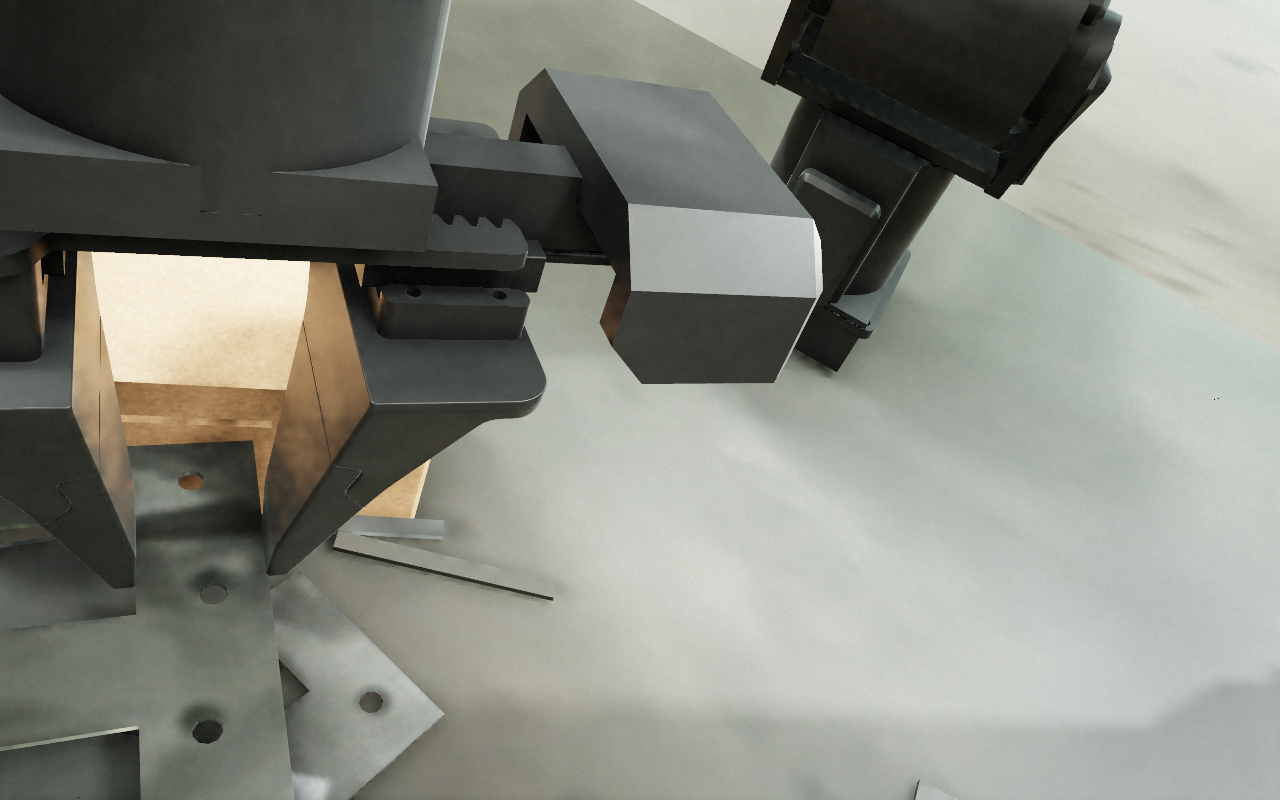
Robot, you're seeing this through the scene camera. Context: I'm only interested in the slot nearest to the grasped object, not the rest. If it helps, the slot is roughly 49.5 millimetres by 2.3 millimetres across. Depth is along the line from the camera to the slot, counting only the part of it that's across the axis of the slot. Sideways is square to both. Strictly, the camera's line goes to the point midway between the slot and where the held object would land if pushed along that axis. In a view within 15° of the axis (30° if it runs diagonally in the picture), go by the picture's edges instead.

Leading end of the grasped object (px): [127, 448]
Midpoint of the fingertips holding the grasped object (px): [194, 567]
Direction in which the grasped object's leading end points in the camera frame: [-0.31, -0.75, 0.59]
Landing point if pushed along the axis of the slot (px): [131, 424]
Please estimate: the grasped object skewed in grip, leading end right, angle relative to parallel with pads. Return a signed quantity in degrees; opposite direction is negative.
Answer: 0
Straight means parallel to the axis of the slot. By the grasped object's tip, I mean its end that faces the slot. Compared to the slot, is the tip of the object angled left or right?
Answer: Left.
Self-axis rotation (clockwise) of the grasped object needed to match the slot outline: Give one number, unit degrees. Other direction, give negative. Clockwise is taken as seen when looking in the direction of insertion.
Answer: 1
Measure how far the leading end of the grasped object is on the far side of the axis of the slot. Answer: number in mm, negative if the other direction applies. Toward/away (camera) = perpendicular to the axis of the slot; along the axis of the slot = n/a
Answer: 2.3
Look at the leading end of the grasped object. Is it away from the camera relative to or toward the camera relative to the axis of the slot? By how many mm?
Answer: 2.3 mm away
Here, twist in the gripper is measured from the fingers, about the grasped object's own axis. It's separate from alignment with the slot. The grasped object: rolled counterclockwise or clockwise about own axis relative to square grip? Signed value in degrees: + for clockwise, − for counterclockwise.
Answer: -1
